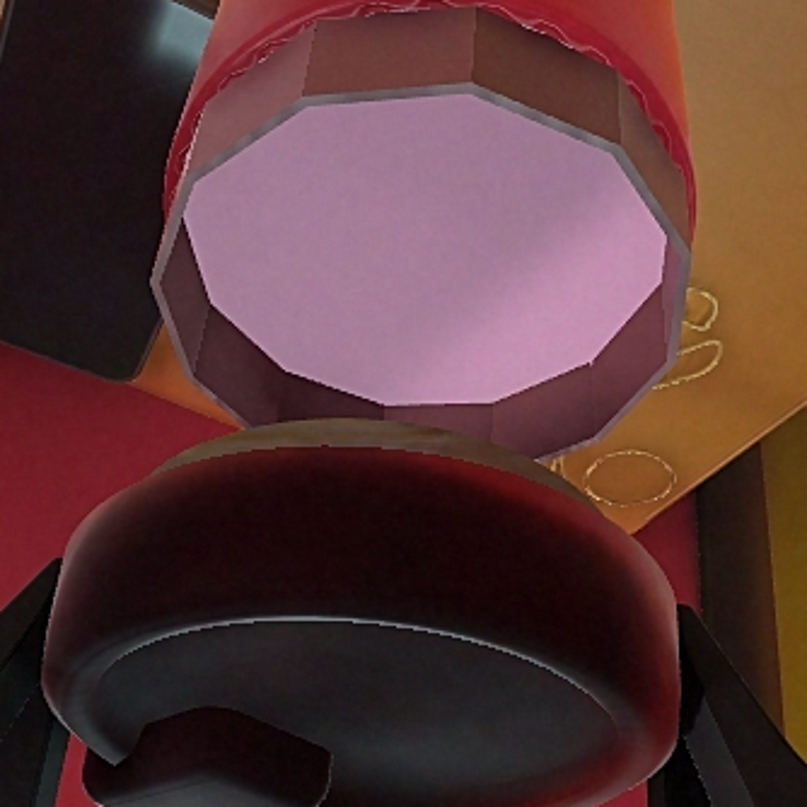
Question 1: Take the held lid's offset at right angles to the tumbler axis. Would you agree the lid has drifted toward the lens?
No

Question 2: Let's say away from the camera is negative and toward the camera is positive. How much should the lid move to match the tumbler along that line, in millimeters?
+18.0 mm

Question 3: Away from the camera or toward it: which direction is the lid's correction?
Toward the camera.

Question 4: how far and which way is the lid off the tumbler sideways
3.7 mm left

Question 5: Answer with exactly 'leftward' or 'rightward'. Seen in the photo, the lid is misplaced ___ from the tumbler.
leftward

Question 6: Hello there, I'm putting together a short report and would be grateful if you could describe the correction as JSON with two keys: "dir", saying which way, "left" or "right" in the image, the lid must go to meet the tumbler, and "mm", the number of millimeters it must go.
{"dir": "right", "mm": 3.7}

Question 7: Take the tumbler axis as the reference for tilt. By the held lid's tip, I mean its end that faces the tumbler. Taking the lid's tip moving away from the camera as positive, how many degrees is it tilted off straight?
-4.3°
